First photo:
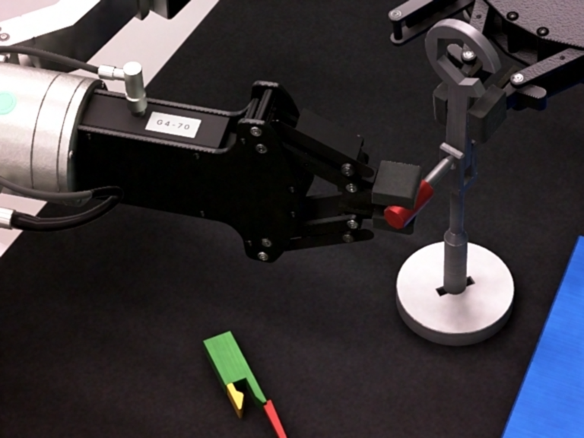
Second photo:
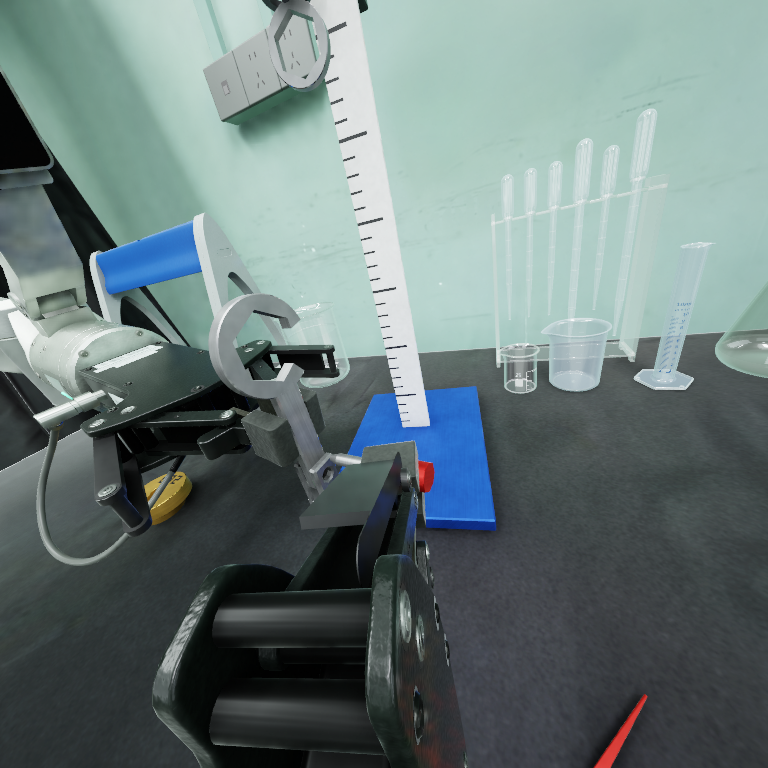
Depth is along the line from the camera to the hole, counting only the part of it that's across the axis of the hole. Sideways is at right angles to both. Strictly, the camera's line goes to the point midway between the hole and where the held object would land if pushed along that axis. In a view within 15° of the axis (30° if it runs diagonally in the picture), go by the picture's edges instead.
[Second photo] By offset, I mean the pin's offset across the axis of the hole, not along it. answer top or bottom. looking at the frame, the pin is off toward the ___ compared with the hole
top
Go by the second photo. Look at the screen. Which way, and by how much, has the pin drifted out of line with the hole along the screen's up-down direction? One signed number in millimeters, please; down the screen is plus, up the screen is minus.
-6.7 mm
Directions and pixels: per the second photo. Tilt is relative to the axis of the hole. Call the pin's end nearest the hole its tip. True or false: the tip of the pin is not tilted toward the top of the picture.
True
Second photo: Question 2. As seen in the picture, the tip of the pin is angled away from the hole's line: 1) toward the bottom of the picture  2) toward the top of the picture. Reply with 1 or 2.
1
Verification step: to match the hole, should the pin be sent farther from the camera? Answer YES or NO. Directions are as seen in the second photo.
YES
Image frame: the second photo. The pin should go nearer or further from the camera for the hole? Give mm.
Further, 4.1 mm.
